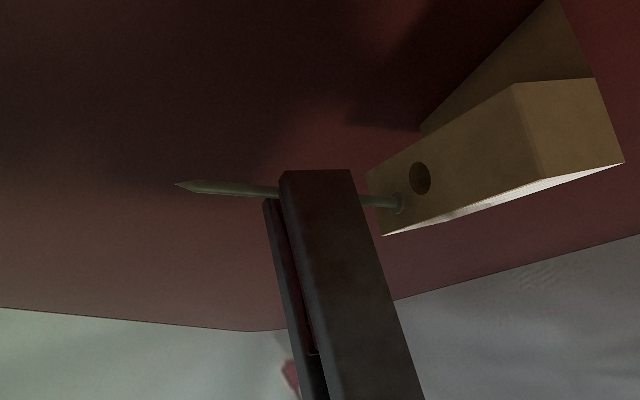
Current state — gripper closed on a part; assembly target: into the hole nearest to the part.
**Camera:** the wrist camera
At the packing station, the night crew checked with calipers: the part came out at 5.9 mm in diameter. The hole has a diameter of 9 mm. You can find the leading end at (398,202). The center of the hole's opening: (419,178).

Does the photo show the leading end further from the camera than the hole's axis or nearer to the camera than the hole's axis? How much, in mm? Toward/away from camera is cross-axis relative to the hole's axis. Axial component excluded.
further, 6.1 mm
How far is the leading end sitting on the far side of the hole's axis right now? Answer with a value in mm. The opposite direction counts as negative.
+6.1
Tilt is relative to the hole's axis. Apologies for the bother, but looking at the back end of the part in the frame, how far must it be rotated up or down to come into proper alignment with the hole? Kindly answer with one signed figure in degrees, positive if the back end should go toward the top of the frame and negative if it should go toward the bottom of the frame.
-14°
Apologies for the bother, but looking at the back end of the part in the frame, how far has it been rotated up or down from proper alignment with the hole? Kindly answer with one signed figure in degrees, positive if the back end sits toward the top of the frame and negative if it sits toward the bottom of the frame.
+14°
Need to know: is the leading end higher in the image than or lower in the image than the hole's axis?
lower
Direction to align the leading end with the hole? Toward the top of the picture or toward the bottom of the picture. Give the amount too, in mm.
up, 5.5 mm
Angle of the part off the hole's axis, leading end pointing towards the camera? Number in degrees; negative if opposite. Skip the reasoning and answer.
+2
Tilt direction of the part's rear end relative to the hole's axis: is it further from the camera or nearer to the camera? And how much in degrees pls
further, 2°
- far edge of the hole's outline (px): (409,180)
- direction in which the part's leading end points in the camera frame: [0.91, 0.07, 0.40]
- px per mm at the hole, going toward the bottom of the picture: 3.7
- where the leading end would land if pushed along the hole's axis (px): (409,200)
